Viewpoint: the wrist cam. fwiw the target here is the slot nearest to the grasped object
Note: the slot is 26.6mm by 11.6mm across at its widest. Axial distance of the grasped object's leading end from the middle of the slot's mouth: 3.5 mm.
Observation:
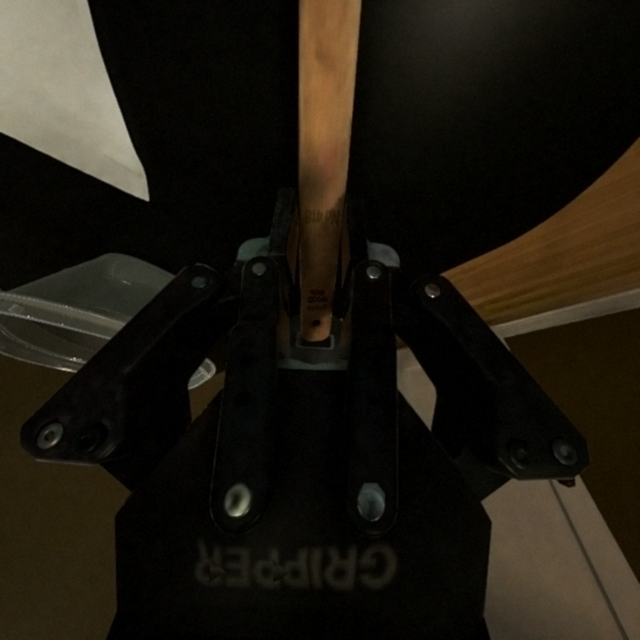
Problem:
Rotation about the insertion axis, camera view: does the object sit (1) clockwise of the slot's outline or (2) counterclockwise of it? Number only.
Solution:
2
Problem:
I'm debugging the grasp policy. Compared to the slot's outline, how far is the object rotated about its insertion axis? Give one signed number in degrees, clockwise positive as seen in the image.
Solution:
-12°
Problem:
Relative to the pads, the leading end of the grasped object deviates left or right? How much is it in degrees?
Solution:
left, 1 deg
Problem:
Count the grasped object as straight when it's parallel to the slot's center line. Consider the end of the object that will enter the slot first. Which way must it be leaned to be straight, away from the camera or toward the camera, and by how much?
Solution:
Away from the camera, 12°
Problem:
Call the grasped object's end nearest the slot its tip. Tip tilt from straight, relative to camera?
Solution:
12° toward the camera.
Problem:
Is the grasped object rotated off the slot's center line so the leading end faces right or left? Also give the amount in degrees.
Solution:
left, 1 deg
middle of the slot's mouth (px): (315,340)
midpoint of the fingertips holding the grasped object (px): (321,210)
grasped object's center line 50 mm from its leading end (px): (317,286)
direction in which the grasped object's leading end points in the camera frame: [-0.05, 0.72, 0.69]
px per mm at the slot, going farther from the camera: 1.1
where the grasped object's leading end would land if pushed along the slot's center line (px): (315,340)
